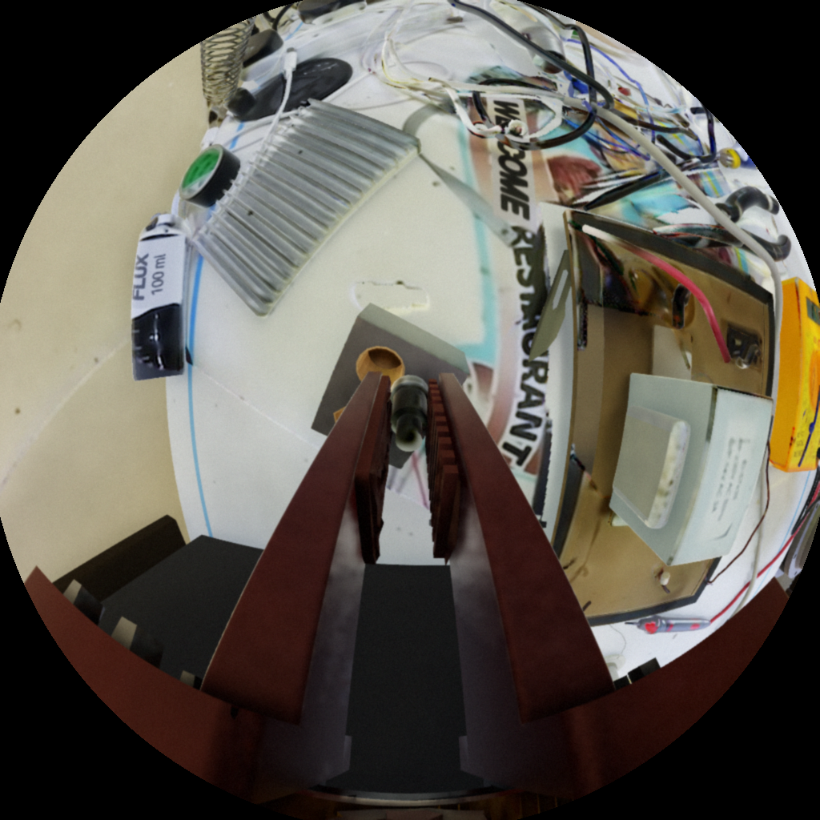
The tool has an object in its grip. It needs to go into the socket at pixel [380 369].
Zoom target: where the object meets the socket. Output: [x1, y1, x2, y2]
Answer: [340, 310, 500, 470]
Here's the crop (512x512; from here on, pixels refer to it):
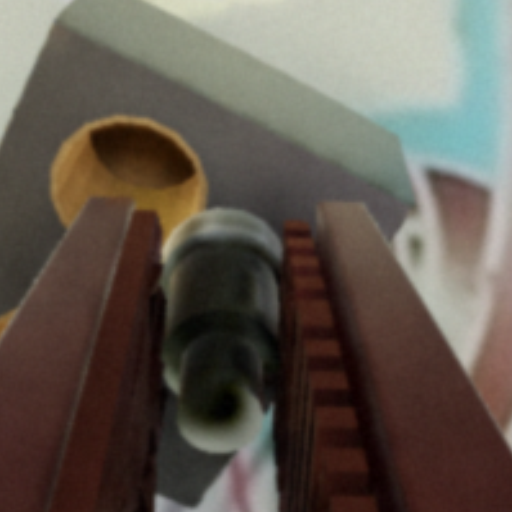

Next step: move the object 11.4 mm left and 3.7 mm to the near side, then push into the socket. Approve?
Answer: No. Tilt the object's back end 3° left and 4° to the far side, pivoting on its leading end. Then make that move, and slide it straight in.
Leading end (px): (223, 260)
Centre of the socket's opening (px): (127, 190)
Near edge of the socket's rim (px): (143, 124)
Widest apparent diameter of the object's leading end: 123 px
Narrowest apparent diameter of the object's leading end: 108 px
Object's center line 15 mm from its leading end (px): (222, 334)
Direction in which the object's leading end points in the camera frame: [0.01, -0.49, 0.87]
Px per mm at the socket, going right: 9.7
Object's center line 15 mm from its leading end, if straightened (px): (211, 341)
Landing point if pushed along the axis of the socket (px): (225, 248)
